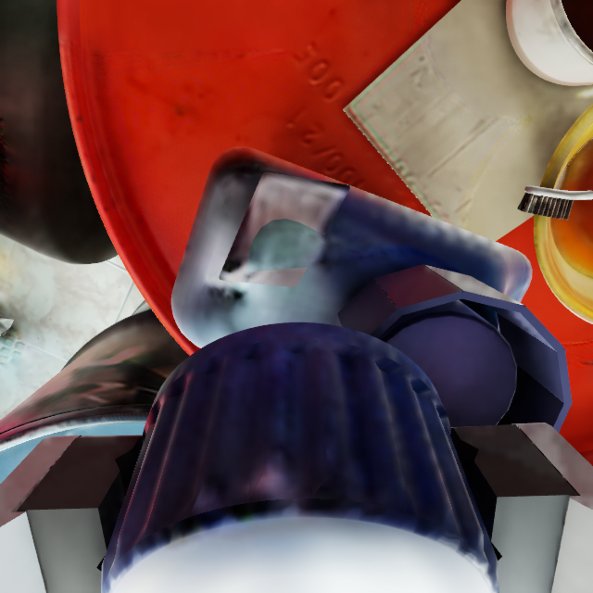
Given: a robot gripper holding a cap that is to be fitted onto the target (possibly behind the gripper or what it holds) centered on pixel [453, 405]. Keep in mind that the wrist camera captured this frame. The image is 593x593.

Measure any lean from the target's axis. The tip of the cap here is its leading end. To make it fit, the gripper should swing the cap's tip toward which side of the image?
Left

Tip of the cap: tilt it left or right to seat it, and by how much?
Left by 4.4°

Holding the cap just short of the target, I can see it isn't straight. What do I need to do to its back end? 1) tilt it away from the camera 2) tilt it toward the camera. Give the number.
2

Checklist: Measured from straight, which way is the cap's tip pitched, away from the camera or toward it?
The tip is pitched 13.7° toward the camera.

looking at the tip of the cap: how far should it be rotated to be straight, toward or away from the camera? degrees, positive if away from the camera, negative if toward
+13.7°

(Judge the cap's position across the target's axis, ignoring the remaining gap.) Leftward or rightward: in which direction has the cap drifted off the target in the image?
Leftward

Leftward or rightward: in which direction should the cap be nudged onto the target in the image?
Rightward
